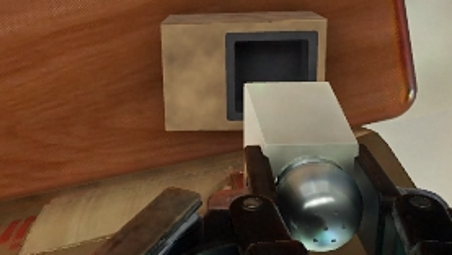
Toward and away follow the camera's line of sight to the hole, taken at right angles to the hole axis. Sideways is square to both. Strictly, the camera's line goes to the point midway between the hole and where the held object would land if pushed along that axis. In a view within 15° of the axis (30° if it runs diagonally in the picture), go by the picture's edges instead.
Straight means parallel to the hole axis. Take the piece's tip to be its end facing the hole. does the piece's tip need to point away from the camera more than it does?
yes
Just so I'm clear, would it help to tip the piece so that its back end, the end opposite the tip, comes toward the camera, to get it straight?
Yes
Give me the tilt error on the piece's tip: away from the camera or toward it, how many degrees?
Toward the camera, 4°
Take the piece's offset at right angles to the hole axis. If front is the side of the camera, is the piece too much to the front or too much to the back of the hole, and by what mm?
Too much to the back, 11.5 mm.
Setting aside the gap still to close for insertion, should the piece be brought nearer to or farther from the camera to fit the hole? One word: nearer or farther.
nearer
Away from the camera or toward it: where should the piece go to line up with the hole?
Toward it
